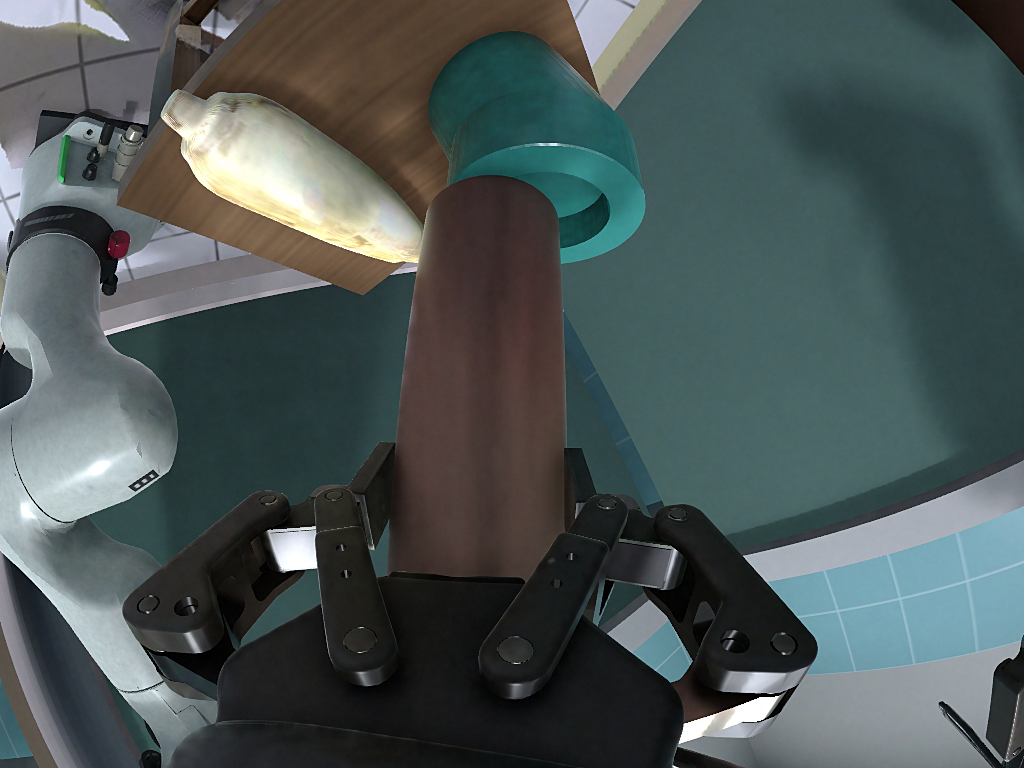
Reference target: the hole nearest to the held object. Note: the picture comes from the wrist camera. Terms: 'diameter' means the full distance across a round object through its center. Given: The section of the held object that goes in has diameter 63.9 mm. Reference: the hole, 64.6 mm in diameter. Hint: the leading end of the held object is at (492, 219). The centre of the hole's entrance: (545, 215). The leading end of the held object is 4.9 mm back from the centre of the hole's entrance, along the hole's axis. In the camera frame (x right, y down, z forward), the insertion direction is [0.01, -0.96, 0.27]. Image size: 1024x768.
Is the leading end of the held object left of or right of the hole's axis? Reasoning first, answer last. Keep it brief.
Leading end at (492, 219), hole at (545, 215)
Gap along the axis ≈ 4.9 mm
Pushed straight in, it lands at (492, 212)
Its miss has a component of 52.6 px left
Scale that way ≈ 2.03 px/mm
Offset = 52.6 / 2.03 = 25.9 mm
=> Left
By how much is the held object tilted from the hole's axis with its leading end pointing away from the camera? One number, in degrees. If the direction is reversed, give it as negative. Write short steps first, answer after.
Leading end at (492, 219)
50 mm back along its center line: (487, 306)
If it were straight, that would be at (488, 312)
The difference has a component of 5.1 px closer to the camera
At about 0.99 px/mm, that's 5.1 / 0.99 = 5.2 mm
Its tail end leans asin(5.2 / 50) = 6° that way, so its leading end points farther from the camera
=> 6
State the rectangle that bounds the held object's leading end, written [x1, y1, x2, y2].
[429, 173, 556, 257]
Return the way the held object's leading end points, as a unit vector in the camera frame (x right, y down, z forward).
[0.02, -0.93, 0.36]
